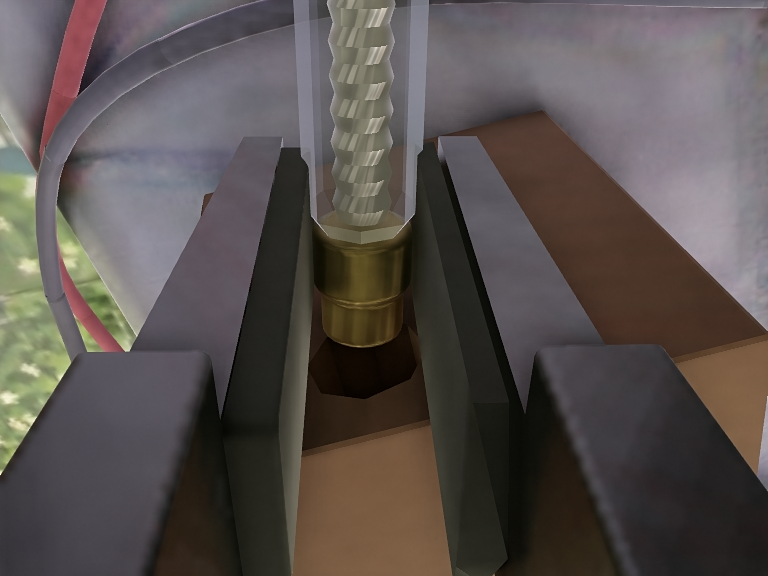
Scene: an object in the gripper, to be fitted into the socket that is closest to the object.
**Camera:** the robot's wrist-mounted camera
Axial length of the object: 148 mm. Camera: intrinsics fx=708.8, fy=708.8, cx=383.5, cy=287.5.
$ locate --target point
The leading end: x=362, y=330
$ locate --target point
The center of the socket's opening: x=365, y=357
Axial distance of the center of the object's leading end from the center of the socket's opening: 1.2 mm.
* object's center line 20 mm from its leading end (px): x=361, y=165
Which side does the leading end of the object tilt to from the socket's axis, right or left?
left
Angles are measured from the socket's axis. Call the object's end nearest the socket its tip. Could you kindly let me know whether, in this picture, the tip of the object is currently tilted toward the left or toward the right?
The tip is tilted toward the left.
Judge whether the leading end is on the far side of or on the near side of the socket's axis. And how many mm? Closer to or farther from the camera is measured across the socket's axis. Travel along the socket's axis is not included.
3.4 mm to the far side
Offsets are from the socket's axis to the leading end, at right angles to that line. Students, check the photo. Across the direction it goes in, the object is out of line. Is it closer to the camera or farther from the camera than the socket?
Farther
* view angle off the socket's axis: 52°
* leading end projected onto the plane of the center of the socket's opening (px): x=364, y=338
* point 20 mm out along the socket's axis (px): x=321, y=200
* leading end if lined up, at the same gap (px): x=363, y=349
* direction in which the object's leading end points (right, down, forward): [-0.01, 0.86, 0.50]
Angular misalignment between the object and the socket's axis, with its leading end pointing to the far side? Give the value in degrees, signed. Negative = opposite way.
-1
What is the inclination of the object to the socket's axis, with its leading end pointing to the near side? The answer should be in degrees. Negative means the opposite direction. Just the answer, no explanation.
1
